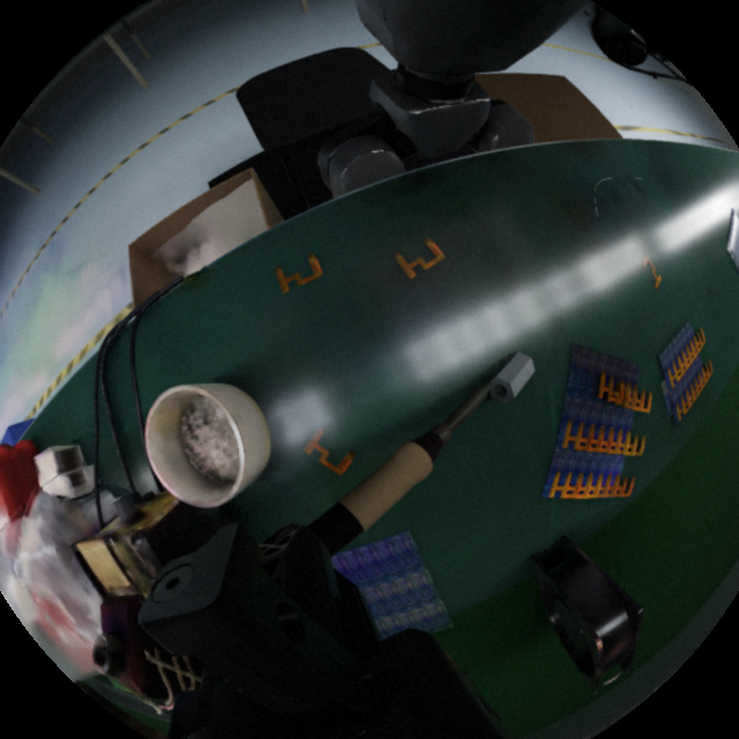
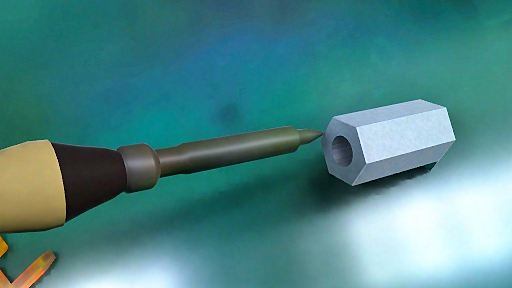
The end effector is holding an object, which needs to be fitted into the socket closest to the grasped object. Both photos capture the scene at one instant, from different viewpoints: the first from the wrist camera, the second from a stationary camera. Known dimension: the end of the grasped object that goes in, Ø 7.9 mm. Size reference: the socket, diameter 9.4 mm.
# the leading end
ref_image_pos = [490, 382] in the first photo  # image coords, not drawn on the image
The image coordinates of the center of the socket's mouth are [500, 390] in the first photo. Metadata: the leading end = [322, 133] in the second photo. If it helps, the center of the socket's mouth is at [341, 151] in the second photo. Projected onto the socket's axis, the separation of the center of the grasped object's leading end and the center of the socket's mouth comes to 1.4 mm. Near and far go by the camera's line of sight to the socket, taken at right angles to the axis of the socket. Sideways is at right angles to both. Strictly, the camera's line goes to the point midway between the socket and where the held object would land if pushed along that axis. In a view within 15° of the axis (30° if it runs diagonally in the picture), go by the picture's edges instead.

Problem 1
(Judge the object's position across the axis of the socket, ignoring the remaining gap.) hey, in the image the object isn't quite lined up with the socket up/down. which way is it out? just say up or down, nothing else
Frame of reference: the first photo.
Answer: up
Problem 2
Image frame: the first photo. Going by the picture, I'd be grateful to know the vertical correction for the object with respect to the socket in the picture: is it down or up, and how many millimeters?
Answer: Down, 8.5 mm
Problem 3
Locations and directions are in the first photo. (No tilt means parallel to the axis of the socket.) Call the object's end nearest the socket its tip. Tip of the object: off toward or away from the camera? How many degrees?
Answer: Away, 3°
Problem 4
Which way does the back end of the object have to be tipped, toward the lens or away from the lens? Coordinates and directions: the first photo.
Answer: Away from the lens
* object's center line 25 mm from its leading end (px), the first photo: [472, 402]
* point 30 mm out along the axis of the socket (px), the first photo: [477, 416]
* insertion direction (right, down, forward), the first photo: [0.73, -0.46, 0.51]
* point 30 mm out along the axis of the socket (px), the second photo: [254, 172]
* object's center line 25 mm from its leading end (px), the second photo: [253, 146]
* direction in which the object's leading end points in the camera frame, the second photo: [0.83, -0.15, 0.53]
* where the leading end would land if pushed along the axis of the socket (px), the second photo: [325, 132]
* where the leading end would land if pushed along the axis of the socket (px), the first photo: [491, 381]
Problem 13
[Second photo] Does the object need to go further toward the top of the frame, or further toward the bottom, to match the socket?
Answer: Further toward the bottom
